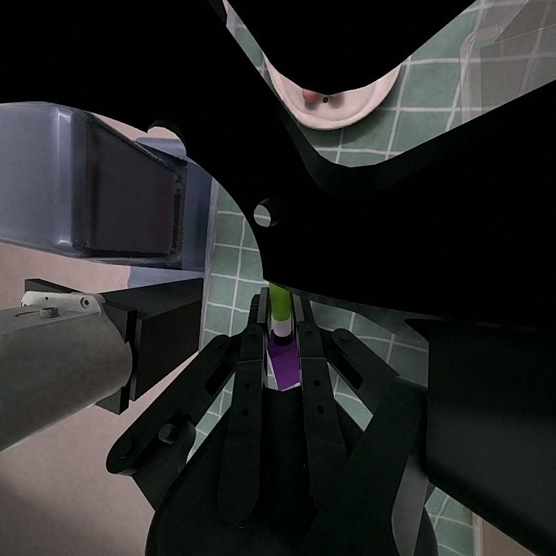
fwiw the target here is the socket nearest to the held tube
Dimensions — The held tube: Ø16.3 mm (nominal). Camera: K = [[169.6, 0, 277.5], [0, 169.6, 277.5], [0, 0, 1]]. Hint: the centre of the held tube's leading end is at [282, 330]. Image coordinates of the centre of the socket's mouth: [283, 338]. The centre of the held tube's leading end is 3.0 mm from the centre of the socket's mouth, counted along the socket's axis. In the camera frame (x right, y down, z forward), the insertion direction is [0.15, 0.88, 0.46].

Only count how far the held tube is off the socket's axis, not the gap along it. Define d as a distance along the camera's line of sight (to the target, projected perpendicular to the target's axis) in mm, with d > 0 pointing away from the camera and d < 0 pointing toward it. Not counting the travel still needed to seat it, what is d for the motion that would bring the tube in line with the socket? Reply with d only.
-6.3
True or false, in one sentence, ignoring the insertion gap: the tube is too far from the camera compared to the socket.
True, it is too far from the camera.
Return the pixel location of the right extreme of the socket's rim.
[293, 336]
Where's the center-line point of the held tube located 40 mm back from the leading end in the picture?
[279, 294]
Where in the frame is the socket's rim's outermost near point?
[284, 346]
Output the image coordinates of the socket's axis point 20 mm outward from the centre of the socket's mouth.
[280, 321]
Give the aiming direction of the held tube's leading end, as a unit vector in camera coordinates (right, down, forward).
[0.07, 0.88, 0.47]
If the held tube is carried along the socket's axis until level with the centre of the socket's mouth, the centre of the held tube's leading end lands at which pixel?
[283, 332]
